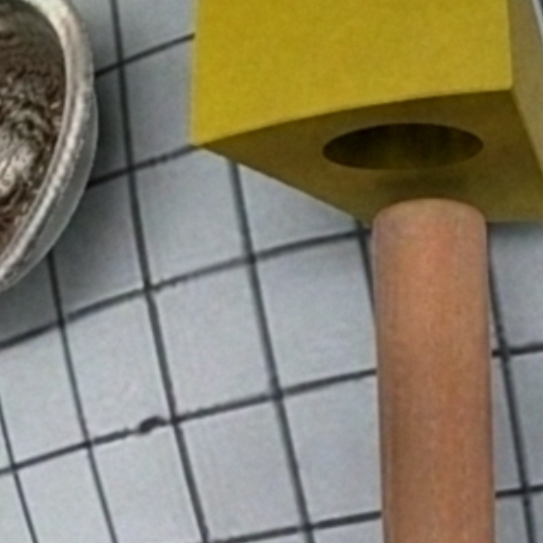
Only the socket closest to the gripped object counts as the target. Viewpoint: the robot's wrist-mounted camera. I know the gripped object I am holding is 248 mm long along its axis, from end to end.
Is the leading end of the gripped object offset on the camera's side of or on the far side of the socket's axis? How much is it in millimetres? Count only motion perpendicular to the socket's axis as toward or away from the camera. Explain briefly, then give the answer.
Leading end at [427, 212], socket at [402, 148]
Gap along the axis ≈ 8.1 mm
Pushed straight in, it lands at [426, 182]
Its miss has a component of 34.3 px away from the camera
Scale that way ≈ 1.26 px/mm
Offset = 34.3 / 1.26 = 27.2 mm
Final answer: 27.2 mm to the far side
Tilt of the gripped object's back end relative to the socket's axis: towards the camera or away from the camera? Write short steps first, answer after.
If it were straight, the gripped object would be seen about 76° from end-on
It's seen about 68° from end-on
Its back end leans 76 - 68 = 8° towards the camera, so its leading end points away from the camera
Final answer: towards
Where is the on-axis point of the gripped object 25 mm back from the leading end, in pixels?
[431, 307]
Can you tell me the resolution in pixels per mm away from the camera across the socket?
1.5
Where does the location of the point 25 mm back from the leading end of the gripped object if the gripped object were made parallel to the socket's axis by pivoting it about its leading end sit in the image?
[430, 310]
